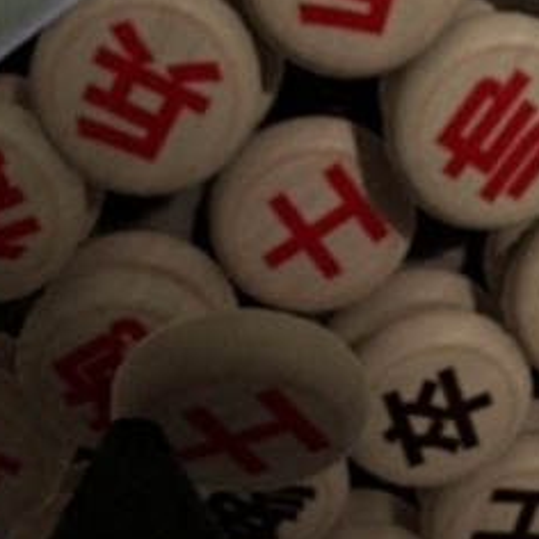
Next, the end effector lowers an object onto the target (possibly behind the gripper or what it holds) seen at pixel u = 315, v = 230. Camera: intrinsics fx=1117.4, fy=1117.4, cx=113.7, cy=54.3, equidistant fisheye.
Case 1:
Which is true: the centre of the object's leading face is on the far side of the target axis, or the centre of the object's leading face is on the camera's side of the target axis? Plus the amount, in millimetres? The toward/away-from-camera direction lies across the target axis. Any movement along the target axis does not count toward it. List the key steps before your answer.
Leading end at (241, 375), target at (315, 230)
Gap along the axis ≈ 26.4 mm
Pushed straight on, it lands at (235, 263)
Its miss has a component of 22.0 px away from the camera
Scale that way ≈ 7.07 px/mm
Offset = 22.0 / 7.07 = 3.1 mm
Answer: 3.1 mm to the far side
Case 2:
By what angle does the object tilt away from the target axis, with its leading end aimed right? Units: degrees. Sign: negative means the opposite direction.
5
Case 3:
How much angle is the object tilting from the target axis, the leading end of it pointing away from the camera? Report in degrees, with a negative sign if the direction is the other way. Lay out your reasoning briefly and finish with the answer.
If it were straight, the object would be seen about 33° from end-on
It's seen about 54° from end-on
Its back end leans 54 - 33 = 21° away from the camera, so its leading end points towards the camera
Answer: -21
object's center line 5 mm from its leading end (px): (240, 413)
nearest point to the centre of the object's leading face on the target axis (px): (337, 337)
